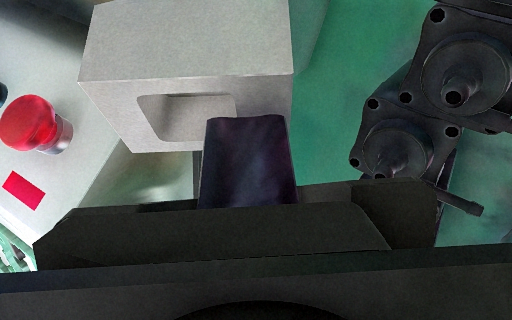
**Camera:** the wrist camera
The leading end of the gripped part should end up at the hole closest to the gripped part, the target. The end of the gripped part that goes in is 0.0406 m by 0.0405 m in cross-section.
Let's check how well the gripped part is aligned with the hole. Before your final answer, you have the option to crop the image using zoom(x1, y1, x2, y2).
zoom(100, 0, 410, 310)
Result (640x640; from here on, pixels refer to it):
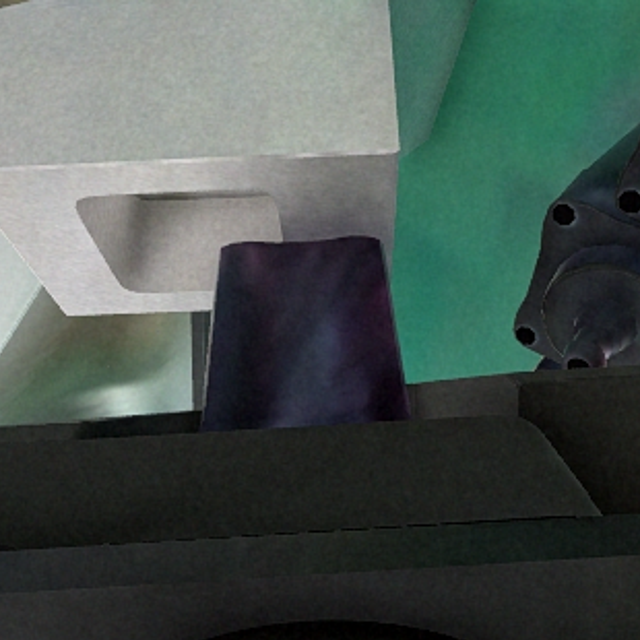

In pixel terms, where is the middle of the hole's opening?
(191, 247)

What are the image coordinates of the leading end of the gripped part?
(304, 284)

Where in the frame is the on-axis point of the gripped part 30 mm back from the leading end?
(308, 396)

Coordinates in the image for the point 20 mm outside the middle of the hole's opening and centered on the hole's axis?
(186, 323)

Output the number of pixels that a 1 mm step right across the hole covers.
4.3

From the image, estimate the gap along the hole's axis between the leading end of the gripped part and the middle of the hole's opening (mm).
6 mm

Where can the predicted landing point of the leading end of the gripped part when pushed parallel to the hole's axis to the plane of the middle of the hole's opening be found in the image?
(304, 262)

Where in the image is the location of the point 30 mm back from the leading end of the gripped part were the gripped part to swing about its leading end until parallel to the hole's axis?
(305, 400)

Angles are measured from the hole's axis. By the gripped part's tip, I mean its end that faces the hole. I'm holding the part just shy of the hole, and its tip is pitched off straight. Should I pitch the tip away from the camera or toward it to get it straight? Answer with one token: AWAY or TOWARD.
TOWARD

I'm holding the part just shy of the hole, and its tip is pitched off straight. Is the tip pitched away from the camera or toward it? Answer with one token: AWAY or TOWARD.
AWAY

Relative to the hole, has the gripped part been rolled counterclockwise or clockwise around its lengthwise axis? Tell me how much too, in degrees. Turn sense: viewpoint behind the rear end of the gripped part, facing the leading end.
clockwise, 1°

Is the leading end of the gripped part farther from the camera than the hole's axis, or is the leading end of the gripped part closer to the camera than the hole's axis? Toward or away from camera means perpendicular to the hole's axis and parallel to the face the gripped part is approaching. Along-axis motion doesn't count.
farther

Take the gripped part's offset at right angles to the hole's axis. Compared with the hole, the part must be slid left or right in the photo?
Left

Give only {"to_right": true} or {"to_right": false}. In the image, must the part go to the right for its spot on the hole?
{"to_right": false}
